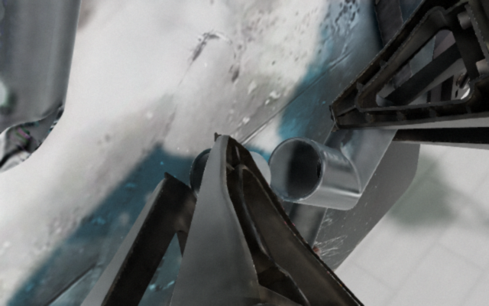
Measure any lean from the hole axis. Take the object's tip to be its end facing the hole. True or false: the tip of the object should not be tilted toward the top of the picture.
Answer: True
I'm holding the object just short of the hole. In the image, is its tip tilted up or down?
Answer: Up
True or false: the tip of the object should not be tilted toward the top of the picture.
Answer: True
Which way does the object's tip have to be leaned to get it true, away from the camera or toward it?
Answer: Toward
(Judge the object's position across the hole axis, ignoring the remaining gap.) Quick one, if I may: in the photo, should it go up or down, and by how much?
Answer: Up, 8 mm
